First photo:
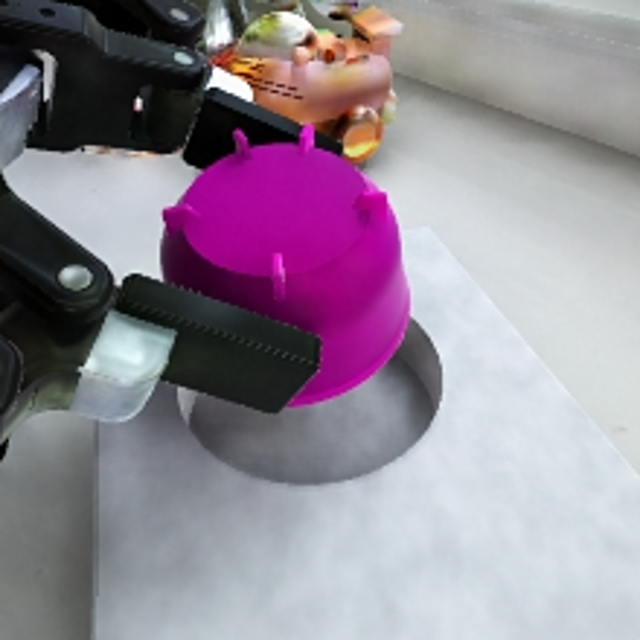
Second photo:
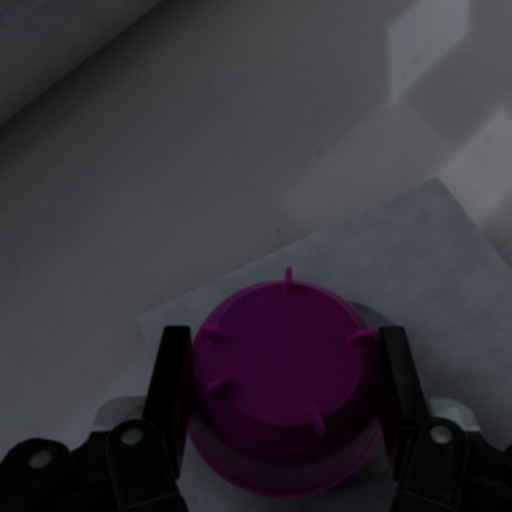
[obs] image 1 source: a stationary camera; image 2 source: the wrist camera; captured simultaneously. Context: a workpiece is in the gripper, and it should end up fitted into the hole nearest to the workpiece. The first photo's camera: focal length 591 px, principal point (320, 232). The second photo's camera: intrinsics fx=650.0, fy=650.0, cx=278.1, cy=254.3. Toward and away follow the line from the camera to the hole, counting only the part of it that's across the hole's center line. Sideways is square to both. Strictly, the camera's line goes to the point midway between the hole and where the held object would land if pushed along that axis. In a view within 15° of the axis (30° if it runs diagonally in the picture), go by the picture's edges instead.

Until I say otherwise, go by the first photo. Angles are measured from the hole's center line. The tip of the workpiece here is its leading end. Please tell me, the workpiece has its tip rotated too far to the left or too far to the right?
Too far to the right.
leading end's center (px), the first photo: (287, 296)
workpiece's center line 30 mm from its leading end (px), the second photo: (287, 352)
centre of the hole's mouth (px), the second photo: (320, 387)
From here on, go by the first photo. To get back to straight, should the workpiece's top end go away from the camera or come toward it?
Away
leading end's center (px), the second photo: (283, 394)
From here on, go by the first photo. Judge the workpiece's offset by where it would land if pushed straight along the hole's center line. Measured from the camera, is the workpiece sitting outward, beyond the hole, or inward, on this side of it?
Outward
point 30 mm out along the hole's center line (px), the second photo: (306, 349)
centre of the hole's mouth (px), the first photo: (310, 366)
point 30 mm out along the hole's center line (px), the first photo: (306, 267)
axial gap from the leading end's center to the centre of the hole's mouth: 14 mm
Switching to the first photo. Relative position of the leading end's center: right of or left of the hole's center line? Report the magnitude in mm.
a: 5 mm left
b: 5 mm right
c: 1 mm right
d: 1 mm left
a
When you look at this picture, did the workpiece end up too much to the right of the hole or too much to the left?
left
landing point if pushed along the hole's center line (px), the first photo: (289, 337)
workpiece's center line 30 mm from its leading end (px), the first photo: (276, 208)
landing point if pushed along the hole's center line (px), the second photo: (291, 408)
